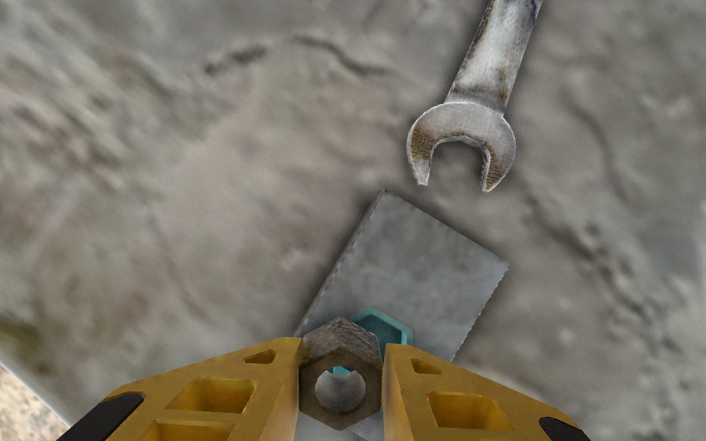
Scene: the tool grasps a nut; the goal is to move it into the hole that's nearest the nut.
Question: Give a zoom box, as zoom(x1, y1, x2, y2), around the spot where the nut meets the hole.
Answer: zoom(270, 201, 510, 441)
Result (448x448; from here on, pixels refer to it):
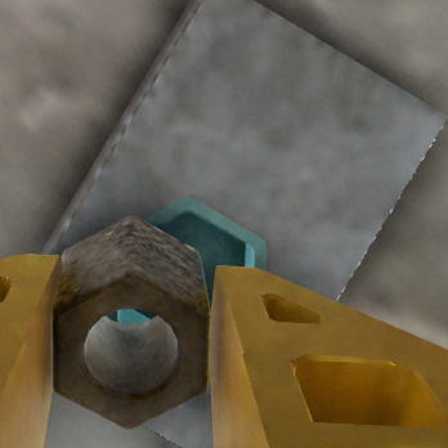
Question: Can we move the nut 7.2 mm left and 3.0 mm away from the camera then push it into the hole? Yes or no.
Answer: No. That move goes the wrong way. Swing the nut's rear end 8.5 deg towards the camera, pivoting on its leading end. Move the nut 7.2 mm right and 3.0 mm away from the camera. Then push it straight in.
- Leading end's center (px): (130, 288)
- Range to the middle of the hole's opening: 11.5 cm
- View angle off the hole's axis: 20.4 deg
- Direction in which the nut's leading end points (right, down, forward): [-0.03, -0.20, 0.98]
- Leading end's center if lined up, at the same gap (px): (189, 305)
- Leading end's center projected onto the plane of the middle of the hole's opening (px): (130, 269)
